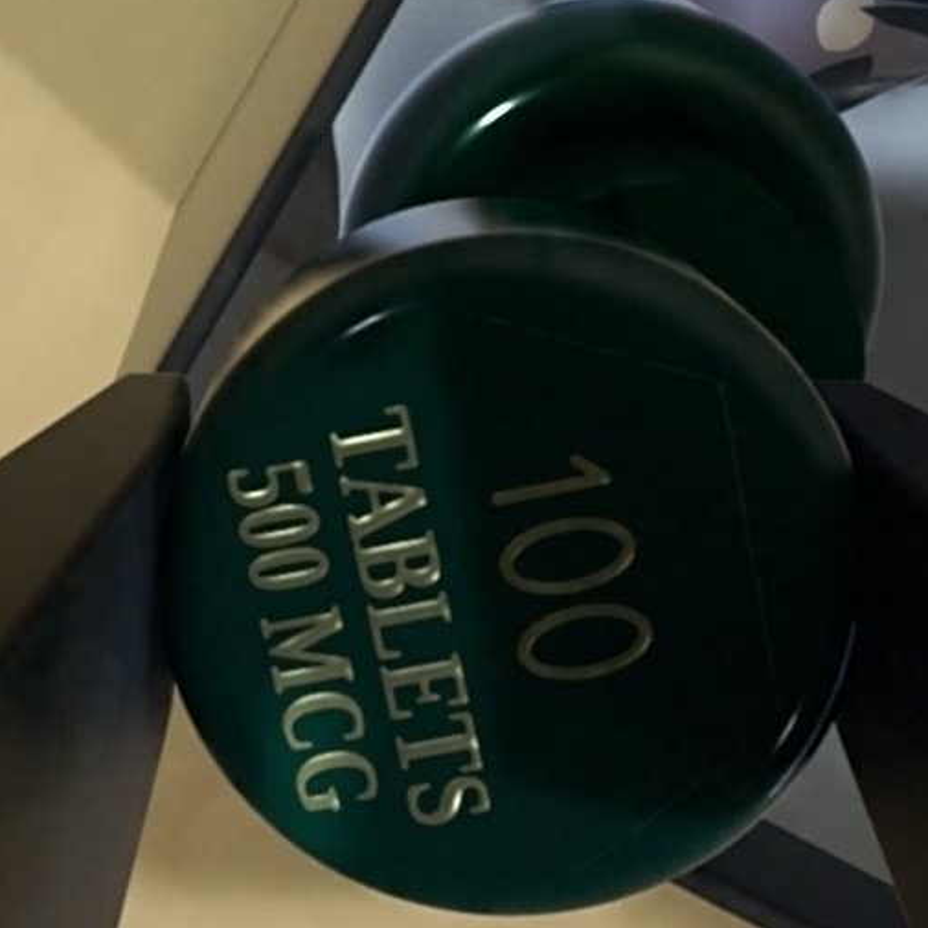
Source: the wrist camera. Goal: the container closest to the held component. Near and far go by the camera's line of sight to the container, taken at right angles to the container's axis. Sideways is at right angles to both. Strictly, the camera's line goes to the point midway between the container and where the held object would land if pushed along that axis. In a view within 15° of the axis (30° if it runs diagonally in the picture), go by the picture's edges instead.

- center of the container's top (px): (666, 375)
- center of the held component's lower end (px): (491, 493)
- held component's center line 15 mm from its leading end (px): (511, 577)
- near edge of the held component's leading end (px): (378, 216)
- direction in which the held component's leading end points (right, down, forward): [0.01, -0.14, 0.99]
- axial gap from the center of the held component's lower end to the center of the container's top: 21 mm
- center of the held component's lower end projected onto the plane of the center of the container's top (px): (465, 379)

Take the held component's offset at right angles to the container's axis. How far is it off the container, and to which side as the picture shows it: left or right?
15 mm to the left

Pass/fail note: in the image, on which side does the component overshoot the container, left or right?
Left

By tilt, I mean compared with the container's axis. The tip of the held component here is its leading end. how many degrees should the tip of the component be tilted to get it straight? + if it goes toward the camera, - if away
+6°

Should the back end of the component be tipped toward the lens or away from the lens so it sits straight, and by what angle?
Away from the lens, 6°
